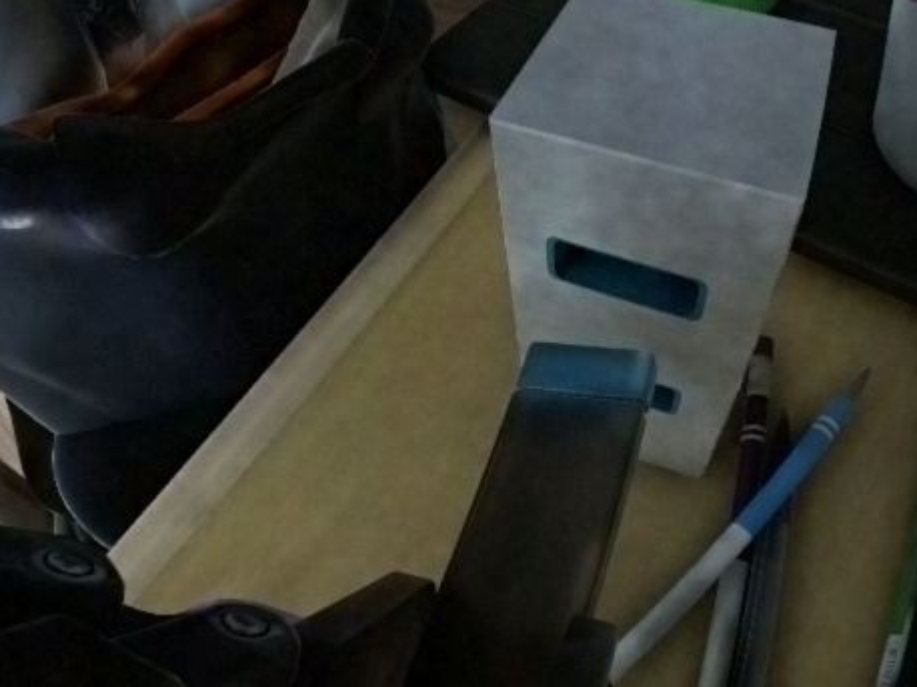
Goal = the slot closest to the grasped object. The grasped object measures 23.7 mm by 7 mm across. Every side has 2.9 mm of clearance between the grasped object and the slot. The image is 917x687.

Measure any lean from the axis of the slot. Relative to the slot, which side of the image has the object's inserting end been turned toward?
Left
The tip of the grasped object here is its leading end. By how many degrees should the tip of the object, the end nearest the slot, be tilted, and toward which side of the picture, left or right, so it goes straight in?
7.3° to the right
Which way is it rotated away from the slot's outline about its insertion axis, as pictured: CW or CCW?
CCW
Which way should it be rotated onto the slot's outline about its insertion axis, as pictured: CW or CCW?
CW
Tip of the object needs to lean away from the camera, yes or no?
No
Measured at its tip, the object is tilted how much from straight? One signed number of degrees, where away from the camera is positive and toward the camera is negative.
+3.2°
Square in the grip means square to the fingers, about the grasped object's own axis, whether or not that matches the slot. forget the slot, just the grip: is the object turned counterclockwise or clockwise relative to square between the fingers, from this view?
counterclockwise
